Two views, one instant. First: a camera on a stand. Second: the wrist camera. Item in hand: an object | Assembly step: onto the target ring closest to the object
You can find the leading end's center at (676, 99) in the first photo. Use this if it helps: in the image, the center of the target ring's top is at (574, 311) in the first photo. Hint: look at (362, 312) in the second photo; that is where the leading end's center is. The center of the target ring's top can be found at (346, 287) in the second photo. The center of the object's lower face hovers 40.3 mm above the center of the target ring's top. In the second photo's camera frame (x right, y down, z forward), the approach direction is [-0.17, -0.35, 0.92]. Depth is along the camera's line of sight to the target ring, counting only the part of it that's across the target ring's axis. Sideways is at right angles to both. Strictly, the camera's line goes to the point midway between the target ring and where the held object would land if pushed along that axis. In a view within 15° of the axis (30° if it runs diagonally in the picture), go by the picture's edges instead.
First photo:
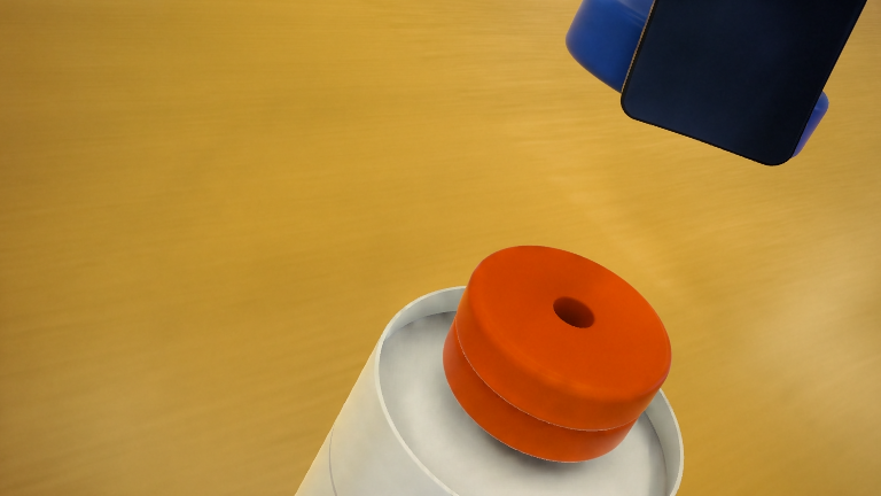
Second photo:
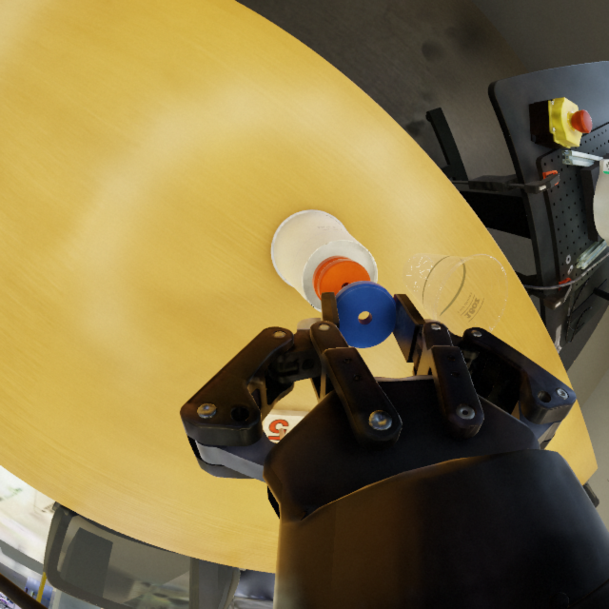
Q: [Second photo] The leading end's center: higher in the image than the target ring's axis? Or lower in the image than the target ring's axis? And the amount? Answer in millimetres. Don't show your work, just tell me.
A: Lower, 1.3 mm
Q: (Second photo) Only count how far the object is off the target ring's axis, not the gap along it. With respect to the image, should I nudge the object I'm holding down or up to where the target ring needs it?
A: up
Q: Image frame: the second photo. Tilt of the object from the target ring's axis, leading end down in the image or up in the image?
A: Down
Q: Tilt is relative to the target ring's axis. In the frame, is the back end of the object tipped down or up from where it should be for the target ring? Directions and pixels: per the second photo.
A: up
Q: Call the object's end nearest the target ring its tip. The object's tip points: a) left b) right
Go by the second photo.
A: b
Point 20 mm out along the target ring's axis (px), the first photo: (623, 220)
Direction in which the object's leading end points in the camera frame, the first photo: [-0.38, 0.82, 0.42]
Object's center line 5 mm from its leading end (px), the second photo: (363, 315)
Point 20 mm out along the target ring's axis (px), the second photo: (356, 297)
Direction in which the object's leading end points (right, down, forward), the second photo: [0.01, -0.31, 0.95]
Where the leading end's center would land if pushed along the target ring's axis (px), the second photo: (341, 289)
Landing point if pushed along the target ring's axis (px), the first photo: (570, 297)
